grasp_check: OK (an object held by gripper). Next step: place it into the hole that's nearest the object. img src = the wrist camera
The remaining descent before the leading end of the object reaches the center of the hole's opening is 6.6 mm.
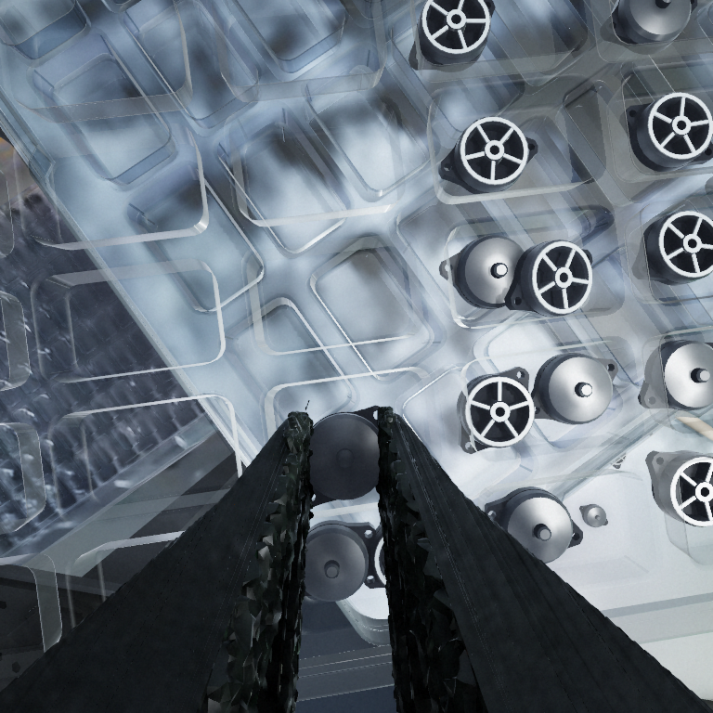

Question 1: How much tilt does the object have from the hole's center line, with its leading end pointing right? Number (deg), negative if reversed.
0
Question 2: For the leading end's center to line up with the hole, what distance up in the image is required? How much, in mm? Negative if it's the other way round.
4.7
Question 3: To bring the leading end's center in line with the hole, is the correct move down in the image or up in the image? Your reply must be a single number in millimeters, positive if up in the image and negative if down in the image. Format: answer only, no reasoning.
4.7
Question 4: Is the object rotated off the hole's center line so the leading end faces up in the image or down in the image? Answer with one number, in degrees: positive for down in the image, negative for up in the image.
5
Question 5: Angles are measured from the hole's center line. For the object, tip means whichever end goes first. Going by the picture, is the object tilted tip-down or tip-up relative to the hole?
tip-down
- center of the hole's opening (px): (353, 429)
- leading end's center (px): (344, 454)
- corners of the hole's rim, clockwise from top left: (259, 386), (431, 363), (446, 471), (274, 496)
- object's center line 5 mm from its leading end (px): (344, 456)
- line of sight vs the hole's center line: 8°
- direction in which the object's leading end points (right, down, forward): [-0.04, 0.10, 0.99]
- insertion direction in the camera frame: [-0.04, 0.02, 1.00]
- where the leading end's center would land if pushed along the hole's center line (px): (344, 448)
